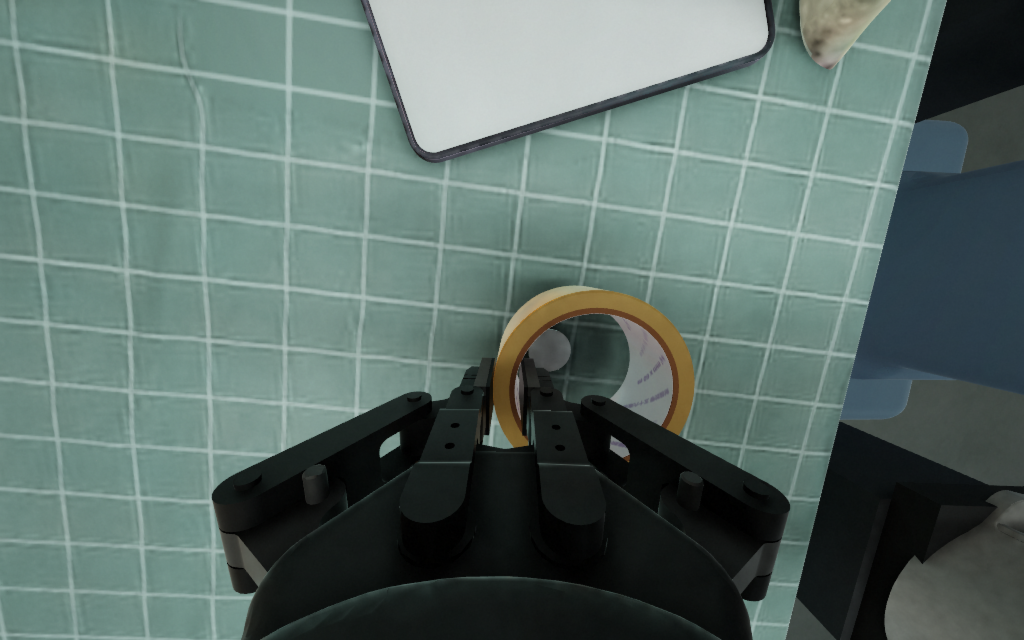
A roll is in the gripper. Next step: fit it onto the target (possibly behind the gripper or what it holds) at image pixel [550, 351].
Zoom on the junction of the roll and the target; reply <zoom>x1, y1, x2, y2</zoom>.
<zoom>480, 230, 700, 450</zoom>
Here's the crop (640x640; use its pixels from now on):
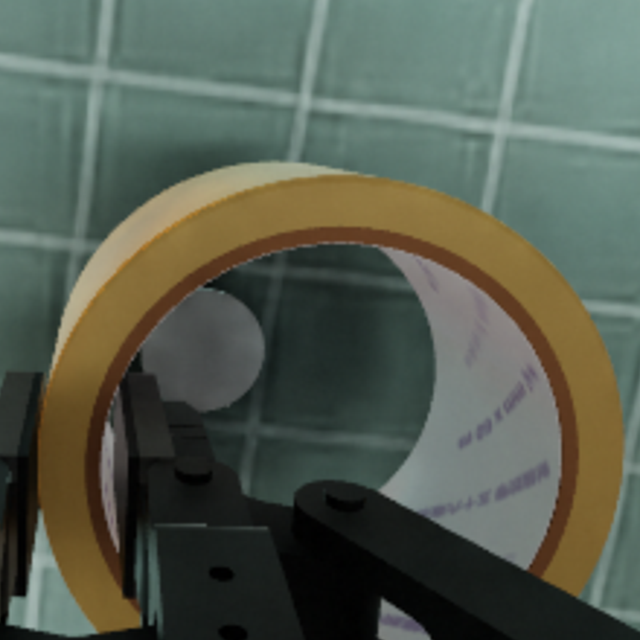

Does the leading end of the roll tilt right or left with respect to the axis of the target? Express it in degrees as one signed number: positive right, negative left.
4

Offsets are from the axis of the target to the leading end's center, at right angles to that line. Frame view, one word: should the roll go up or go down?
up

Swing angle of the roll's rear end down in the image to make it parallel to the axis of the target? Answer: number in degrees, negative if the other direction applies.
0

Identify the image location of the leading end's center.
(268,376)

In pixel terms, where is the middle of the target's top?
(204,353)

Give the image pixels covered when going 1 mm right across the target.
4.4

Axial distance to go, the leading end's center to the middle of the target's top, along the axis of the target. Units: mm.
7 mm

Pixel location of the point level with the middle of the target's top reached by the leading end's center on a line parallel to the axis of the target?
(260,367)

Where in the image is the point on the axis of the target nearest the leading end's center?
(210,361)
